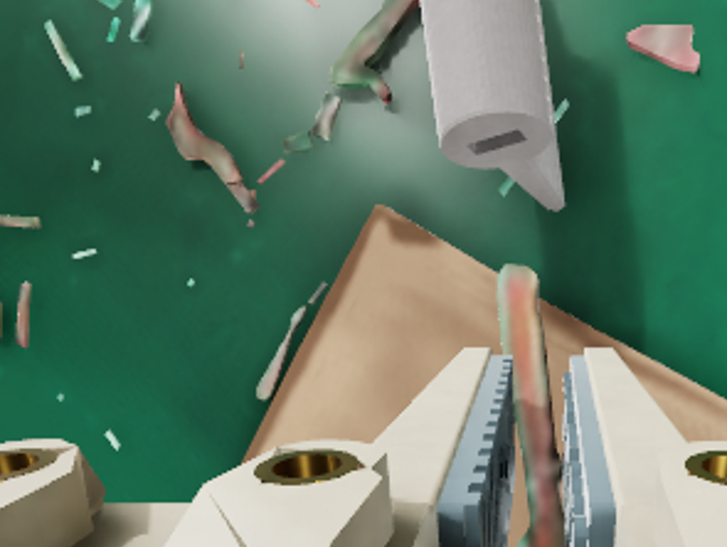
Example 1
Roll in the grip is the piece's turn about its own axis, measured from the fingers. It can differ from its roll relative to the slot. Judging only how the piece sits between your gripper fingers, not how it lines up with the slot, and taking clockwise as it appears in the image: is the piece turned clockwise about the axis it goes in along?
No
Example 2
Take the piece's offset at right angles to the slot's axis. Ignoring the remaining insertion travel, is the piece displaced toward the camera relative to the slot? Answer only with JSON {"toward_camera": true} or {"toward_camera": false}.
{"toward_camera": false}
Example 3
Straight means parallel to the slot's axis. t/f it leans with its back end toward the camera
true
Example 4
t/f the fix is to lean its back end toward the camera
false
